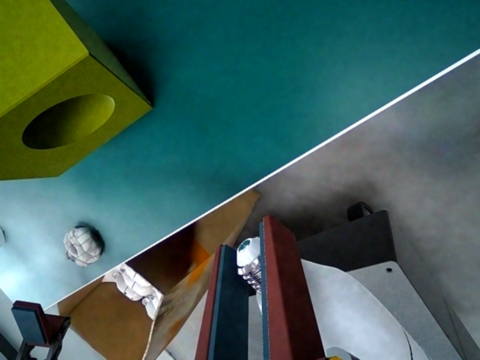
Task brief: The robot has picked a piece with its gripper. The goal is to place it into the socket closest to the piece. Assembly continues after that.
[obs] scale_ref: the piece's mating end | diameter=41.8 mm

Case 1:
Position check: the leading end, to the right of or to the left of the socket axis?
Right

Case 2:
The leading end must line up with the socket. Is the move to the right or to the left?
Left

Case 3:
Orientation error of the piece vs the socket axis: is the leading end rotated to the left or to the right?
Left

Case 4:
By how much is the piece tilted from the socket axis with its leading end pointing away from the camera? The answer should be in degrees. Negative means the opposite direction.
-4

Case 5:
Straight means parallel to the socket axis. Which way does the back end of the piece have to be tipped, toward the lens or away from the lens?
Toward the lens
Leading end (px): [243, 245]
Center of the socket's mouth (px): [73, 122]
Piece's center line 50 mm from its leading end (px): [303, 305]
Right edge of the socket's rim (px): [113, 100]
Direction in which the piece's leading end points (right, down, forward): [-0.67, -0.72, -0.19]
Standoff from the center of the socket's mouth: 98.3 mm
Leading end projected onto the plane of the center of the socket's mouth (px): [123, 85]
